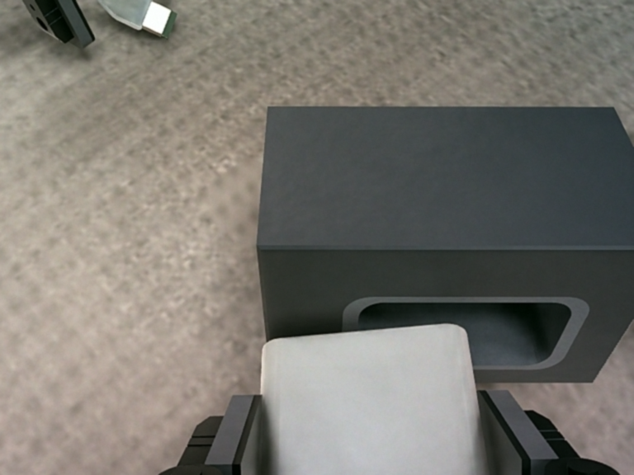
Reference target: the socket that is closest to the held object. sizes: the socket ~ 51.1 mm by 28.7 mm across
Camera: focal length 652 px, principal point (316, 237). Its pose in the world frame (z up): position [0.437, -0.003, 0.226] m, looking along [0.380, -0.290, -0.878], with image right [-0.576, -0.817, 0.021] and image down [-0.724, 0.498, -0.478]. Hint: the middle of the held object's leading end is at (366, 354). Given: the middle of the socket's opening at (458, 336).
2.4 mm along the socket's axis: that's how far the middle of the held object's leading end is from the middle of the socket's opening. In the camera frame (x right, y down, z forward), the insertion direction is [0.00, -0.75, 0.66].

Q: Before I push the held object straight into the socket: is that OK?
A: No. Tilt the held object's back end 6 deg toward the viewer, pivoting on its leading end. Twist it 10 deg clockwise, as seen from its back end. Shift the held object 24 mm to the right and 1 mm toward the viewer. Then slide it straight in.
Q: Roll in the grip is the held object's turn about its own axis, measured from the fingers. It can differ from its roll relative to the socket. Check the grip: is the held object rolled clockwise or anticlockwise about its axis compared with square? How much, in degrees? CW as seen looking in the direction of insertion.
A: Anticlockwise, 8 deg
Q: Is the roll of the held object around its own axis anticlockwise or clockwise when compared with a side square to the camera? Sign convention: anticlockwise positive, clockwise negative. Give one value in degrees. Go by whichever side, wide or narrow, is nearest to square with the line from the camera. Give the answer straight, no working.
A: 5
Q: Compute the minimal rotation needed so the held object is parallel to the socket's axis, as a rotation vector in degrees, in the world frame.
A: [3, 5, -1]
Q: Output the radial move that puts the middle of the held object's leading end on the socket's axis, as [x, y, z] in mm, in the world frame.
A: [-12.4, -19.4, 5.1]
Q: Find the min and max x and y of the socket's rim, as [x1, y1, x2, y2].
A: [354, 302, 578, 365]
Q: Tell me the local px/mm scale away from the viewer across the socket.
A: 2.2
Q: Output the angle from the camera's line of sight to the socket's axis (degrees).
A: 58 deg
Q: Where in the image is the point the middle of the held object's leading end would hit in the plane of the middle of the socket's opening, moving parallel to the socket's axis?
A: (365, 346)
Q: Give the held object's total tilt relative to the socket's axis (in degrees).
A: 6 deg
